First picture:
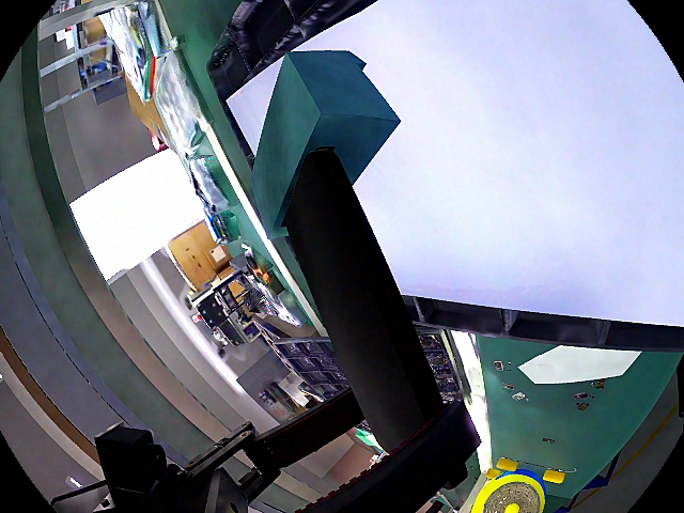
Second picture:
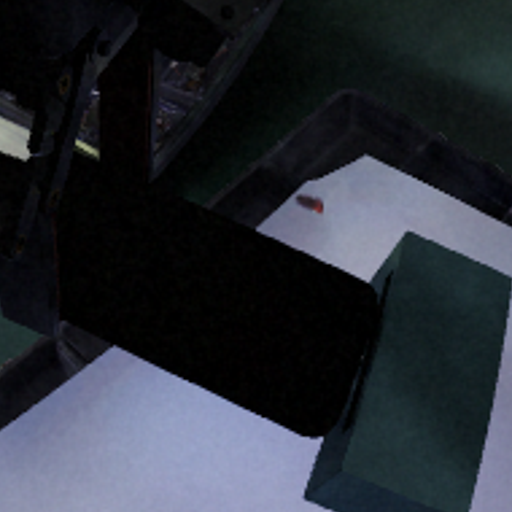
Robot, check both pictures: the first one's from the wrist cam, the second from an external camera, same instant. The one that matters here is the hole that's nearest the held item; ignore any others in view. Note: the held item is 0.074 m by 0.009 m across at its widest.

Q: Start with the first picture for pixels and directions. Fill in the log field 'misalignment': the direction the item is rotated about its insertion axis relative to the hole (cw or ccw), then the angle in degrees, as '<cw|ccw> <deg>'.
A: ccw 7.0

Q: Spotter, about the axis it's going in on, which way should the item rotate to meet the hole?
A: Clockwise

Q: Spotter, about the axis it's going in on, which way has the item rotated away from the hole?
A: Counterclockwise

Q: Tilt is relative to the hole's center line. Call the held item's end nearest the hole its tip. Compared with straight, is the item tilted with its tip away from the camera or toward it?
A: It's tilted with its tip toward the camera.

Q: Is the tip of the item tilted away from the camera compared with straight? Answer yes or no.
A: no

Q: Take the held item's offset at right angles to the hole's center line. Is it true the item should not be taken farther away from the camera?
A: No
